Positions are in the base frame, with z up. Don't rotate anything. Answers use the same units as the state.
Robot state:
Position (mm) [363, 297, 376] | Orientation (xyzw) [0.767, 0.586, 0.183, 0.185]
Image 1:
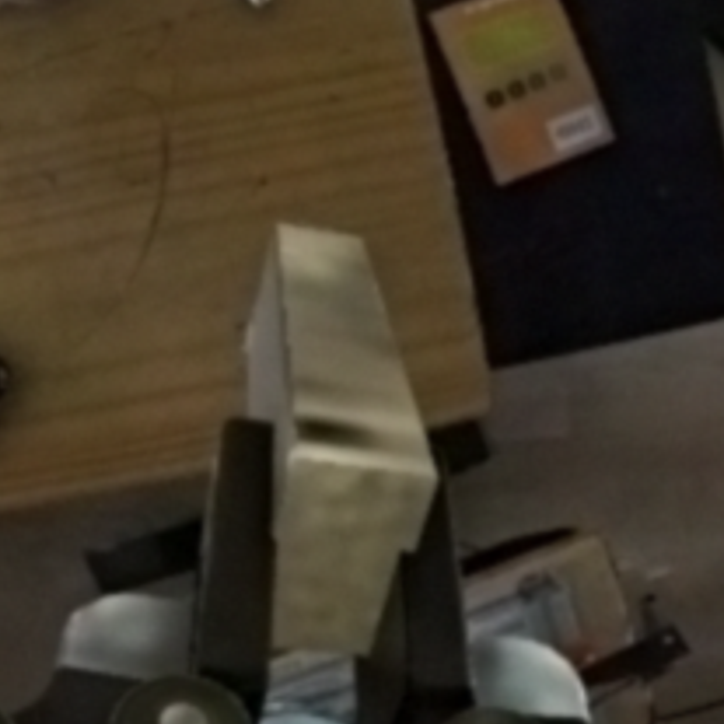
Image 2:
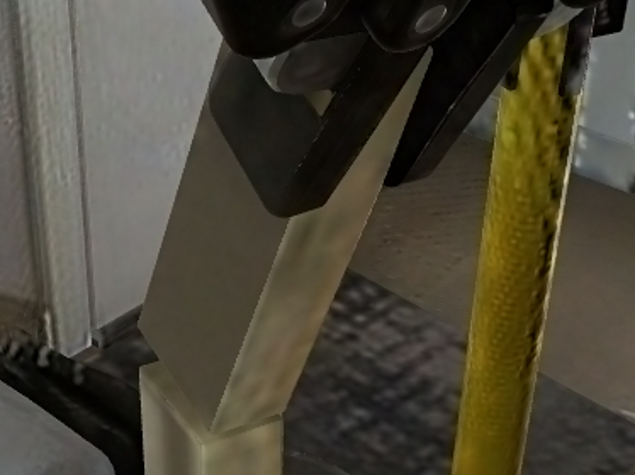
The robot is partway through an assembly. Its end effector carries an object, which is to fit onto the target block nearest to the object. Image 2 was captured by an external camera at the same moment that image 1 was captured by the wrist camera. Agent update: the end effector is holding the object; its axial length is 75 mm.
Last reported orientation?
[0.767, 0.586, 0.183, 0.185]

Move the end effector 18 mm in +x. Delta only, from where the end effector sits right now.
[18, 0, 0]
